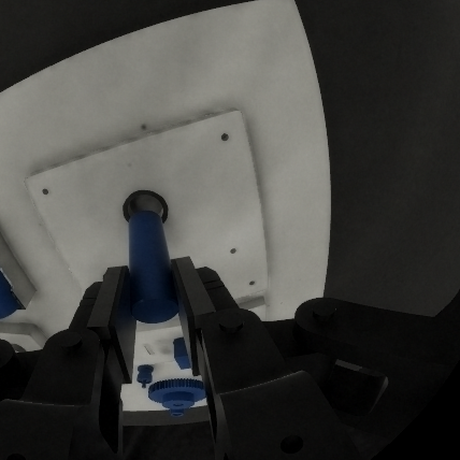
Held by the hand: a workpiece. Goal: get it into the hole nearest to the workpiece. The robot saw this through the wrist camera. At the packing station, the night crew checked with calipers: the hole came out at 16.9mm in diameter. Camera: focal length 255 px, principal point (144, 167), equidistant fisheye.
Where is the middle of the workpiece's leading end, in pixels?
(145, 223)
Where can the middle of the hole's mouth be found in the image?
(145, 211)
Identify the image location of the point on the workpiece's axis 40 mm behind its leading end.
(153, 290)
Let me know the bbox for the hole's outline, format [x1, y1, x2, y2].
[127, 194, 163, 226]
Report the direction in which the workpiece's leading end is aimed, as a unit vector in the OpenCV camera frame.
[-0.06, -0.41, 0.91]
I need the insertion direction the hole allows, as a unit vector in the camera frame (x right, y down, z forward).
[0.08, -0.31, 0.95]
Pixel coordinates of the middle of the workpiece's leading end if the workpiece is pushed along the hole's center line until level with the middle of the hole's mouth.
(145, 219)
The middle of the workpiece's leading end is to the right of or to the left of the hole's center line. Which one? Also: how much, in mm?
right, 1 mm
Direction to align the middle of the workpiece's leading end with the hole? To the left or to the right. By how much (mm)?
left, 1 mm
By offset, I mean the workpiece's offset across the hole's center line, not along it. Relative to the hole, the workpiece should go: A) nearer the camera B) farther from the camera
A
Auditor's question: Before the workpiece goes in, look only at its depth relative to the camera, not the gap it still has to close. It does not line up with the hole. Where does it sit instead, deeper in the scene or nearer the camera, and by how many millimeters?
Deeper in the scene, 5 mm
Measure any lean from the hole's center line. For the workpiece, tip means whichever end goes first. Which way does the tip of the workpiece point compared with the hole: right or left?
Left
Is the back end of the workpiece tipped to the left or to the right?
right
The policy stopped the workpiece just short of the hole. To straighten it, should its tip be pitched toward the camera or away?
Its tip should be pitched away from the camera.
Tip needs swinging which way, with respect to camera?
Away from the camera.
